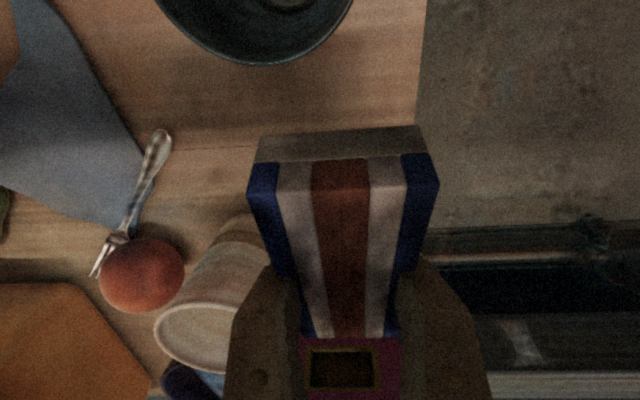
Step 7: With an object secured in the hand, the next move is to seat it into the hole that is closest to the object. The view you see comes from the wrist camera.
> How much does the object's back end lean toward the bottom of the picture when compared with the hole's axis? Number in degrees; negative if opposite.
0

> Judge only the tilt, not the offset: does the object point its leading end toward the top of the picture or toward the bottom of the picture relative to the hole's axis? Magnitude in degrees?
0°

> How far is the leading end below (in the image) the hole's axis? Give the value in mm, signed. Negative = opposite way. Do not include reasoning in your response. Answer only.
1.6

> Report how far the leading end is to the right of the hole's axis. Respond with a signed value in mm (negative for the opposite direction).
10.7

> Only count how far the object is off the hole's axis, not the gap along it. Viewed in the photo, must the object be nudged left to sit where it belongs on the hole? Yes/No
Yes
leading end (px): (348, 313)
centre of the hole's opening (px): (341, 367)
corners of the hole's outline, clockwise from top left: (311, 349), (371, 348), (374, 387), (309, 387)
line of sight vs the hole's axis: 14°

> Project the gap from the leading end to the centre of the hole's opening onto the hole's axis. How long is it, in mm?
Can't tell exactly when looking along the axis: about 106 to 140 mm. A side view would settle it.
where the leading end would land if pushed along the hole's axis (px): (352, 368)
